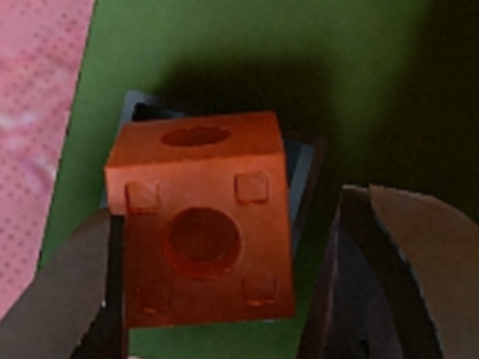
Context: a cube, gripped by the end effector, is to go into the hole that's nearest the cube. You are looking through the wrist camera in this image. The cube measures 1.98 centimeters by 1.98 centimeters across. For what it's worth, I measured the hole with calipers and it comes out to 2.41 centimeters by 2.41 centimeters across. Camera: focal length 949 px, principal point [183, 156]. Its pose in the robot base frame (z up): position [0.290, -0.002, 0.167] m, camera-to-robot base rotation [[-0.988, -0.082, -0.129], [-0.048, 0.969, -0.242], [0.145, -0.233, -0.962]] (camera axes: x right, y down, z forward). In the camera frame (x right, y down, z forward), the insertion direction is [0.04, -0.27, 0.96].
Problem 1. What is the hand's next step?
Twist the cube 19° clockwise, as seen from its rear end. Move the cube 3.1 mm further from the camera. Then push it straight in.

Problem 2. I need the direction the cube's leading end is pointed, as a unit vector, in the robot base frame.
[-0.14, -0.50, -0.85]

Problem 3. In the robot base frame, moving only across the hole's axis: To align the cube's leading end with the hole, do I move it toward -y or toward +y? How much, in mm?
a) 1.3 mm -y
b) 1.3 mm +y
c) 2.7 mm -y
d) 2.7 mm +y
d

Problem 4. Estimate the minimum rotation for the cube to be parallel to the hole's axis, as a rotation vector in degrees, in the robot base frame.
[1, 0, 0]

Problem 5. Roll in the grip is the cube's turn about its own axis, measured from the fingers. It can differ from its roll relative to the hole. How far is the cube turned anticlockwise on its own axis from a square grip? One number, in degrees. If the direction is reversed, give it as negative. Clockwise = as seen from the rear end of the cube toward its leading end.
8

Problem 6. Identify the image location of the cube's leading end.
[204, 189]

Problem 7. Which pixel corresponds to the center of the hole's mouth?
[203, 209]

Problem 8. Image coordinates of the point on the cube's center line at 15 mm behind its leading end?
[202, 229]

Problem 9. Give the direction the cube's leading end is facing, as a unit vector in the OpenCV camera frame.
[0.04, -0.27, 0.96]

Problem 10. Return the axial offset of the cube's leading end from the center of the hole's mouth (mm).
0.7 mm

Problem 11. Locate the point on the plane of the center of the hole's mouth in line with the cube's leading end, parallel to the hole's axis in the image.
[204, 187]

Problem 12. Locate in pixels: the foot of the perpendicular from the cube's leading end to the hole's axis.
[203, 211]

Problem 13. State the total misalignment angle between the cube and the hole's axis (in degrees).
1°
